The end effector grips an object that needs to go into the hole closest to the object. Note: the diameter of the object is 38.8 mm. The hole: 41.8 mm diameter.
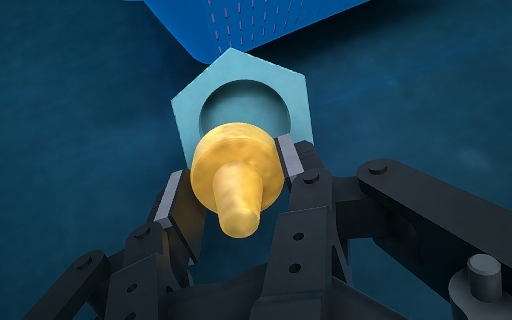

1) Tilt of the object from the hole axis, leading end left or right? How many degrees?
left, 0.4°

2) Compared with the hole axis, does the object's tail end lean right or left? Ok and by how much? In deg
right, 0.4°

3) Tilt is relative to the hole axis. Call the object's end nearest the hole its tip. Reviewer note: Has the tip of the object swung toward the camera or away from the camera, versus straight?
The tip has swung 10.5° toward the camera.

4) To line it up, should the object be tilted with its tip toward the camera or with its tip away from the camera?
Tilt it 10.5° with its tip away from the camera.

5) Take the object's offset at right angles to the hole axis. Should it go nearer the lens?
Yes

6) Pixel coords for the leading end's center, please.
(237, 161)

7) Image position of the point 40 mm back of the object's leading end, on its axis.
(239, 215)

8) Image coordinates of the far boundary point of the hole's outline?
(246, 169)

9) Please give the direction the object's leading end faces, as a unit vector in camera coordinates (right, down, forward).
[-0.07, -0.48, 0.88]

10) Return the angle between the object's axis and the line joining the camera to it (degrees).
28.8°

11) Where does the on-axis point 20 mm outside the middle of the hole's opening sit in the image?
(246, 137)

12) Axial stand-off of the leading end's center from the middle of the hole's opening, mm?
Unclear from nearly end-on: roughly 0 to 16 mm. A look from the side would help.

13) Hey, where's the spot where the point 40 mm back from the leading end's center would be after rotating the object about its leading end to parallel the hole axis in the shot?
(237, 197)

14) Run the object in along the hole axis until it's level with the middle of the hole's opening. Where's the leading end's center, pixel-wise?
(237, 157)
